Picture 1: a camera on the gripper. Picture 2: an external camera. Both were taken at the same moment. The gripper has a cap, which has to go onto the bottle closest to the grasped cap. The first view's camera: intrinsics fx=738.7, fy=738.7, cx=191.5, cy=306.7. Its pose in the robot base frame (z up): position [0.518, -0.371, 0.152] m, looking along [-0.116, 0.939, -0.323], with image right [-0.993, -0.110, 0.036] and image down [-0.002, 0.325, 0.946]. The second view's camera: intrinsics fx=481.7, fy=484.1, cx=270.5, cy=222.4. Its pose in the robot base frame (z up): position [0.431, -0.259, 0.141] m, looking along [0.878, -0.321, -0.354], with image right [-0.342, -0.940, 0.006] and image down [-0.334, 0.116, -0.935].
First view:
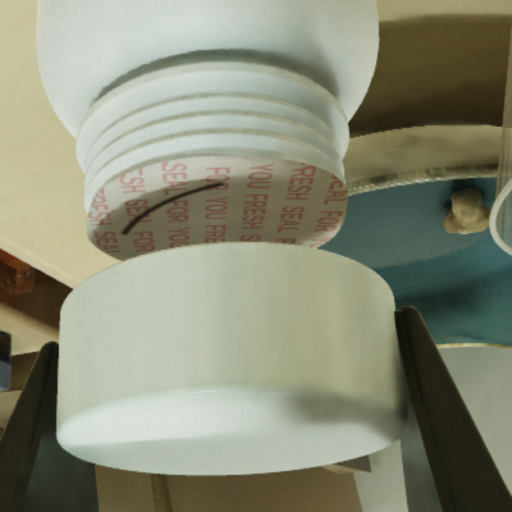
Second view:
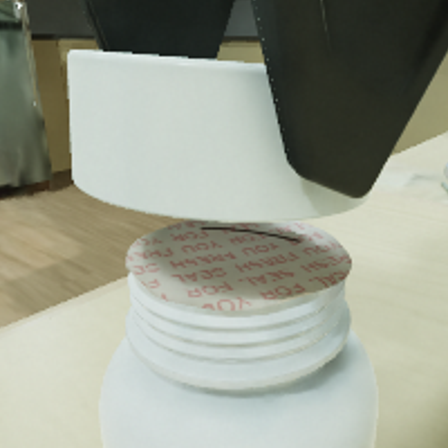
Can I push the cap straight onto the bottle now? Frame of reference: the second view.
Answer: Not yet. Tilt the cap's tail end 4 deg left and 2 deg toward the camera, pivoting on its leading end. Then push it straight on.
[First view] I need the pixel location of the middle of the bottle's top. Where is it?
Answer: (218, 227)
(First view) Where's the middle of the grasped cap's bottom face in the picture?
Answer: (225, 319)
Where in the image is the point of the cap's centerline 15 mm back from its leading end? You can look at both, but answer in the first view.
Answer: (231, 427)
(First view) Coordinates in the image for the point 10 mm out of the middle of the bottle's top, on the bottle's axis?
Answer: (222, 294)
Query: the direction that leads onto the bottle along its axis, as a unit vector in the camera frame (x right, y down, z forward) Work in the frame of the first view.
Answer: [-0.04, -0.95, 0.32]
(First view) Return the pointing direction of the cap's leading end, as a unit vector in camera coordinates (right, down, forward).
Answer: [-0.03, -0.92, 0.40]
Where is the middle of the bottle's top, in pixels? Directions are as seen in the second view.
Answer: (237, 251)
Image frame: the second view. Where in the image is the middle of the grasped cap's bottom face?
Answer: (226, 177)
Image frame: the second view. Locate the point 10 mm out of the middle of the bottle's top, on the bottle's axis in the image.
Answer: (235, 193)
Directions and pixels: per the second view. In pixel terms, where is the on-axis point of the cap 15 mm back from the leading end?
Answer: (231, 76)
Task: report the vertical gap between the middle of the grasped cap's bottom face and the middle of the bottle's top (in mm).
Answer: 13.0 mm
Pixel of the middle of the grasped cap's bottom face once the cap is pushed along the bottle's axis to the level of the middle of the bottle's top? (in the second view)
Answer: (228, 254)
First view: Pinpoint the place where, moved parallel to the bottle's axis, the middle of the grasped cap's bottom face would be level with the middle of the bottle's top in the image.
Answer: (221, 232)
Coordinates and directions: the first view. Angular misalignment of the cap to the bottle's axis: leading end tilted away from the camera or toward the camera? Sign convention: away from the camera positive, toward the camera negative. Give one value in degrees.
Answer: 5
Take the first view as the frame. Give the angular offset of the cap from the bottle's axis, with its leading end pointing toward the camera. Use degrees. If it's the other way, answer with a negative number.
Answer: -5
